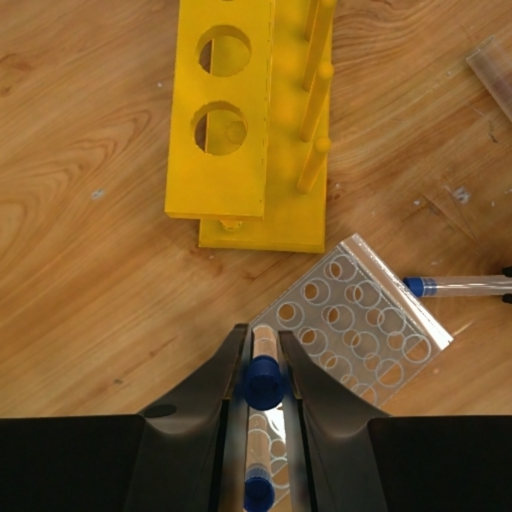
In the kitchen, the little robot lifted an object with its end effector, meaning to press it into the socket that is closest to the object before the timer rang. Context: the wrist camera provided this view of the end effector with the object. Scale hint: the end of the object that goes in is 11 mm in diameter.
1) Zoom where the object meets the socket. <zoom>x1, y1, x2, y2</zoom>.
<zoom>220, 320, 320, 420</zoom>
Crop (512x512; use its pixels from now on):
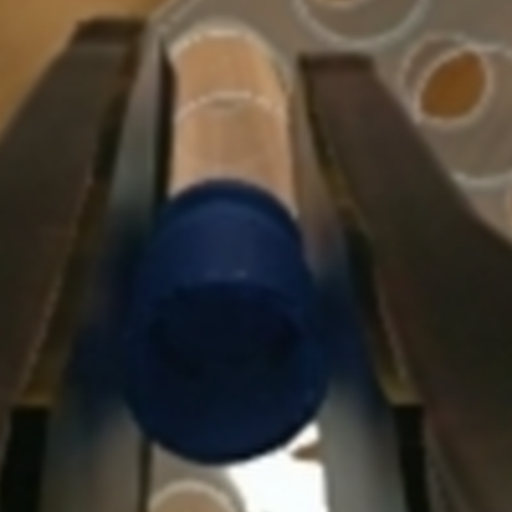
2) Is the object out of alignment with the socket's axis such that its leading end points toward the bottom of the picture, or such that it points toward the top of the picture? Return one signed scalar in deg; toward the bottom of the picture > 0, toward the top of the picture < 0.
-16
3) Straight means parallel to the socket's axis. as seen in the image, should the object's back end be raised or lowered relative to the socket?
it should be raised.
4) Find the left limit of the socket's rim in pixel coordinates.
(158, 169)
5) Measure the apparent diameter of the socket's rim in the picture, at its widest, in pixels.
148
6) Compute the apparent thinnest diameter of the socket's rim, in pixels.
144
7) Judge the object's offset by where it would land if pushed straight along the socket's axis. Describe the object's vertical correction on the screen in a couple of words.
Move it up
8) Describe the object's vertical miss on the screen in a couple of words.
Too far down
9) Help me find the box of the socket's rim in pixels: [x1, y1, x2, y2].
[159, 96, 304, 244]
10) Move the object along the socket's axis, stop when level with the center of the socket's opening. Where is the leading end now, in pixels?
(223, 199)
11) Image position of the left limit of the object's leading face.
(146, 240)
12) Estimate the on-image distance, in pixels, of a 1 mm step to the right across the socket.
12.8
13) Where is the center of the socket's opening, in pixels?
(231, 170)
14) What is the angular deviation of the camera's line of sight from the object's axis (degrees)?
28
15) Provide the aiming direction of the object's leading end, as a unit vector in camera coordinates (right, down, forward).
[0.03, -0.19, 0.98]
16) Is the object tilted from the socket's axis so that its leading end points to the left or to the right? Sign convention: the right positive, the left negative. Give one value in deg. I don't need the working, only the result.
1
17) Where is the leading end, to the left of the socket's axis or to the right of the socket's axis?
left
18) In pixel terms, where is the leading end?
(224, 240)
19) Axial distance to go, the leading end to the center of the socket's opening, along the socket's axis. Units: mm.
Unclear from nearly end-on: about 1 to 17 mm. A side view would help.
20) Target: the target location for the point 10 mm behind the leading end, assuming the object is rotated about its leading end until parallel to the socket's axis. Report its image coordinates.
(225, 275)
